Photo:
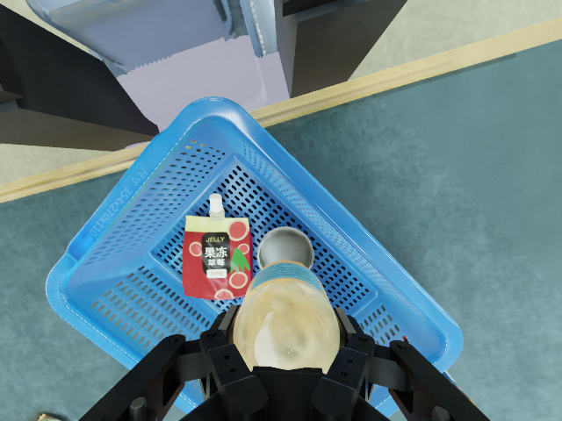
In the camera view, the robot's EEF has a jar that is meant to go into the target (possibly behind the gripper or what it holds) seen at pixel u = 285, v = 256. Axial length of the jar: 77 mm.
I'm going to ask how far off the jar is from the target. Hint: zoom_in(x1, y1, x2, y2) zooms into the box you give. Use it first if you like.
zoom_in(140, 161, 400, 421)
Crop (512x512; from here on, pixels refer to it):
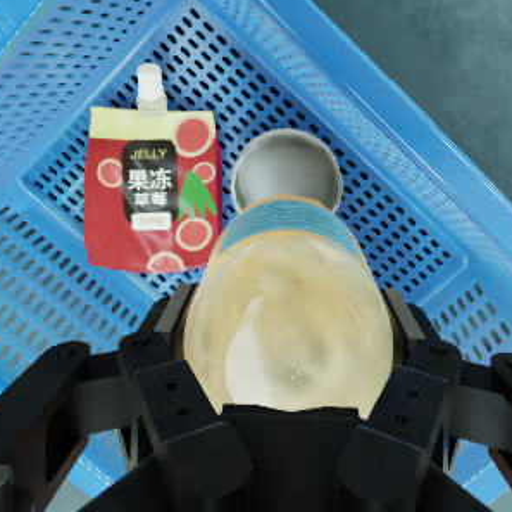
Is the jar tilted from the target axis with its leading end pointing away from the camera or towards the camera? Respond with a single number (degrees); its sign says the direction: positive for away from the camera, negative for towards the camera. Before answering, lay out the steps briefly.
If it were straight, the jar would be seen about 31° from end-on
It's seen about 23° from end-on
Its rear end leans 31 - 23 = 8° towards the camera, so its leading end points away from the camera
So: 8
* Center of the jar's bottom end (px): (286, 261)
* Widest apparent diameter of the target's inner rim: 104 px
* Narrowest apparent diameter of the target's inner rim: 97 px
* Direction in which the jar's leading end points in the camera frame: [0.01, -0.06, 1.00]
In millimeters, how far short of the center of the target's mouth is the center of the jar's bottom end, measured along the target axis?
Hard to tell at this size: about 59 to 90 mm. A closer look would help.
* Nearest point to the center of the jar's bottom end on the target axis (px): (286, 254)
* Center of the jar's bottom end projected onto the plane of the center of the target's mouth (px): (286, 193)
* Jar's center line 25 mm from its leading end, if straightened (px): (287, 295)
